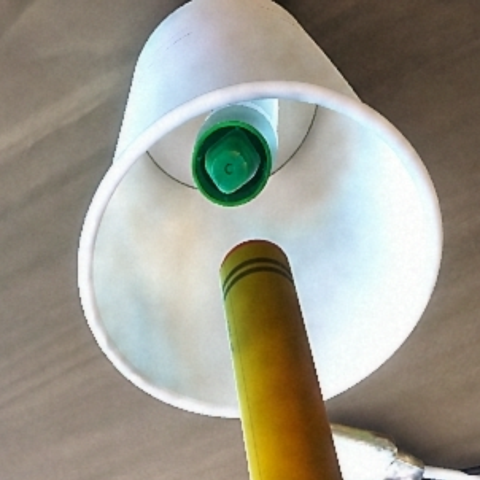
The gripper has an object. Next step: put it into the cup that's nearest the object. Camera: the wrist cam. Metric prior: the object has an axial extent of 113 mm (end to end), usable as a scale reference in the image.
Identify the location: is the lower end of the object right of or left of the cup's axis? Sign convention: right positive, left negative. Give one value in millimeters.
-1

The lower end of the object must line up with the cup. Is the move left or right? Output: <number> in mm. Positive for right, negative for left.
1
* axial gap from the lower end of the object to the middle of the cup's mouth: 18 mm
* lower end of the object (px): (254, 270)

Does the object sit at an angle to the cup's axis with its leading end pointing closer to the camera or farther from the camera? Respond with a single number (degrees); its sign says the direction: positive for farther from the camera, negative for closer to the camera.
0.9
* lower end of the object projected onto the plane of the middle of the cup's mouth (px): (246, 230)
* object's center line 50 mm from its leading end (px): (280, 402)

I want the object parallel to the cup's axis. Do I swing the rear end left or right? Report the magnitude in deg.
left, 0.2 degrees

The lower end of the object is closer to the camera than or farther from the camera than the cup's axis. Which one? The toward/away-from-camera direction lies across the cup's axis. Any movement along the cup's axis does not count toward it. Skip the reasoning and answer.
closer

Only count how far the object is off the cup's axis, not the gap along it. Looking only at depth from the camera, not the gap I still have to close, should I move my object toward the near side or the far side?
Toward the far side.
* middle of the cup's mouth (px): (257, 273)
